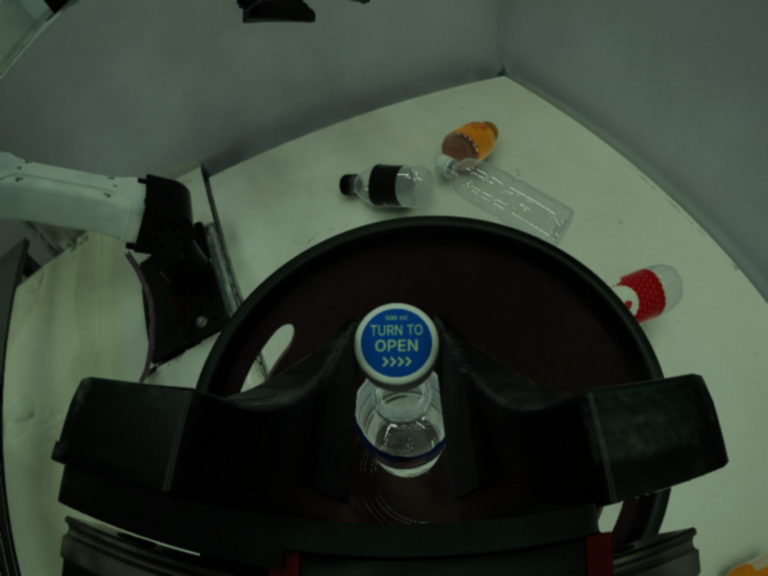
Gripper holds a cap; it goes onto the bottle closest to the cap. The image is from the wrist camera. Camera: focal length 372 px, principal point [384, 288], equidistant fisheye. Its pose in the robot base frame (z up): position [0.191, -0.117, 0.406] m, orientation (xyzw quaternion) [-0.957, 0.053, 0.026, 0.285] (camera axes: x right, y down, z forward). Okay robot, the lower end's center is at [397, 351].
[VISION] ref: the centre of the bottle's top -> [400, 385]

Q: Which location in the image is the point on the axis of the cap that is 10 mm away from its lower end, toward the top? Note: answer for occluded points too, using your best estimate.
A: [396, 345]
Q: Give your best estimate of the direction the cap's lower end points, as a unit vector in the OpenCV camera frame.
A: [0.06, 0.39, 0.92]
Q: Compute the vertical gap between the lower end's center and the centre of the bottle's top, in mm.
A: 36
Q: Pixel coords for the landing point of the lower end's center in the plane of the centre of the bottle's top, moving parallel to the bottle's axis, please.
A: [401, 381]
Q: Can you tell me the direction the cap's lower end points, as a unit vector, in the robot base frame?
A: [0.00, 0.17, -0.98]
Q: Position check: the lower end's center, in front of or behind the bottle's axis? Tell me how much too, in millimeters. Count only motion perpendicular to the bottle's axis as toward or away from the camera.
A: 2 mm behind
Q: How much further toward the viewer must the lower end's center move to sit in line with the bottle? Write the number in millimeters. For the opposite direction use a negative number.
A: +2
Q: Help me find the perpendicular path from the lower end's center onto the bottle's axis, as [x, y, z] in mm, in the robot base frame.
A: [-0.3, -2.3, 0.0]
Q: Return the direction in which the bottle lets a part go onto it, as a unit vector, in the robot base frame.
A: [0.00, 0.00, -1.00]
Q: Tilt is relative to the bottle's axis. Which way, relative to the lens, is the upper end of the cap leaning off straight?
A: Toward the lens
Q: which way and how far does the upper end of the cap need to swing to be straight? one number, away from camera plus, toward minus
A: +10°
